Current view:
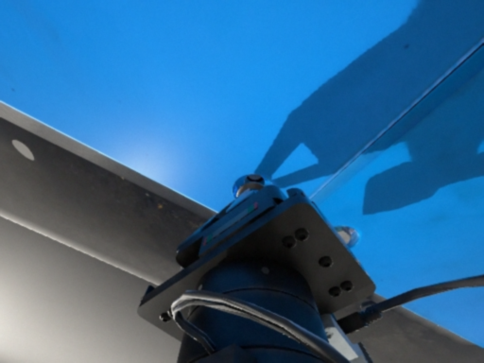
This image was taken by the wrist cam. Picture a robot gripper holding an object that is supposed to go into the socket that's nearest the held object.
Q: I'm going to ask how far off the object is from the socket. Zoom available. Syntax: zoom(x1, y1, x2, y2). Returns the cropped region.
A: zoom(210, 140, 310, 240)
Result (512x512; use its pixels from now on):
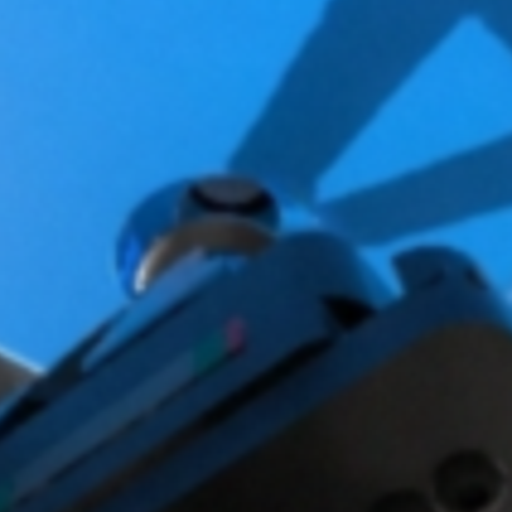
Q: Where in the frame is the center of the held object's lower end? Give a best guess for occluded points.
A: (220, 283)
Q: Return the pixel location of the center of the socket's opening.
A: (222, 265)
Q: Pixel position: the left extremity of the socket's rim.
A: (116, 252)
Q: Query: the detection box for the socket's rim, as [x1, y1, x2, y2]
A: [116, 176, 329, 345]
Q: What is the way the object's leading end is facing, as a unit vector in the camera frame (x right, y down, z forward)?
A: [0.09, -0.50, 0.86]
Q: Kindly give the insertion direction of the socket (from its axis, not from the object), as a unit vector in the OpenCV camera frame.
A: [0.12, -0.57, 0.81]
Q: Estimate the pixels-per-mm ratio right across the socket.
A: 5.4
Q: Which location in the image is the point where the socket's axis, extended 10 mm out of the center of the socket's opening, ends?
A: (217, 299)
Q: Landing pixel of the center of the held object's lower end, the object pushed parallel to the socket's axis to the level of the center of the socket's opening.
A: (222, 264)
